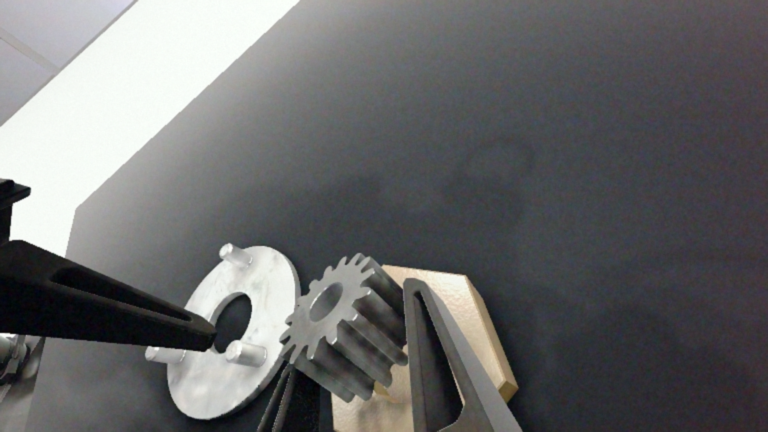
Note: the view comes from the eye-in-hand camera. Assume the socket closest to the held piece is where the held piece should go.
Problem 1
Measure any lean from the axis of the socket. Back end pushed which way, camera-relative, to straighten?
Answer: Toward the camera.
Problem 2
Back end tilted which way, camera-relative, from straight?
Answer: Away from the camera.
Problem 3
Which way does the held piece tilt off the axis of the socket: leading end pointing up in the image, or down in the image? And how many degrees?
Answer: down, 14 degrees
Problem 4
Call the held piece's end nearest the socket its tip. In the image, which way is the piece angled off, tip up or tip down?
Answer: Tip down
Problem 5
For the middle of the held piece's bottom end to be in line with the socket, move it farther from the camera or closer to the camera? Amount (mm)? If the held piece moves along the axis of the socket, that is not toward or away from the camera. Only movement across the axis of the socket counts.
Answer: farther, 9.3 mm
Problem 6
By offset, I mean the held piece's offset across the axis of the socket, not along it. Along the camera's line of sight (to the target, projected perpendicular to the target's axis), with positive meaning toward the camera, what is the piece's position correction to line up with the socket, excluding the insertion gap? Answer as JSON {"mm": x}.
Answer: {"mm": -9.3}
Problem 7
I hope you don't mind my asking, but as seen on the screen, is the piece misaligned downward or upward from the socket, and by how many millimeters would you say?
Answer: Downward, 1.3 mm
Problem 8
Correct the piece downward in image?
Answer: No
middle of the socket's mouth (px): (401, 350)
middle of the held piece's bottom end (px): (373, 342)
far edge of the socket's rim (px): (364, 335)
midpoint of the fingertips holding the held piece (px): (355, 319)
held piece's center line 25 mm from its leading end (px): (326, 302)
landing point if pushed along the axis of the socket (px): (417, 360)
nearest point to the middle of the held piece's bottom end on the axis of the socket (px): (354, 330)
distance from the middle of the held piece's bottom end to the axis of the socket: 9.4 mm
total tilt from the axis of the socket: 26 degrees
